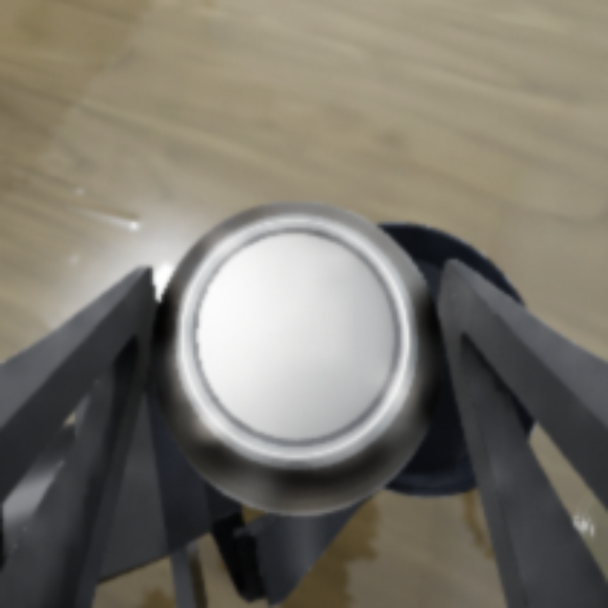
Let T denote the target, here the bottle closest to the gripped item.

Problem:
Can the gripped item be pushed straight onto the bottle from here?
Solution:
Not yet. Shift the gripped item 26.1 mm right. Then slide it straight on.

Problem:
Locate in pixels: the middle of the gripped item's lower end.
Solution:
[295, 338]

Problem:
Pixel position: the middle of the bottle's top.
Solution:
[409, 340]

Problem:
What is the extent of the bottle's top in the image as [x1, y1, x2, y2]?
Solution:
[281, 221, 545, 497]

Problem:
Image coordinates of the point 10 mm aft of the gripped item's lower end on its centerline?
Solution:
[295, 327]

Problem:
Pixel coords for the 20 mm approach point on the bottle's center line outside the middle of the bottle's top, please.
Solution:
[425, 320]

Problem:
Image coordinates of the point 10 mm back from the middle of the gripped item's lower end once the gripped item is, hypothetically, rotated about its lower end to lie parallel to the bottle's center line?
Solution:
[294, 328]

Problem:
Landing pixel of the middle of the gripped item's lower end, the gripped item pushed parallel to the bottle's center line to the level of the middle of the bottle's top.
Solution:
[296, 341]
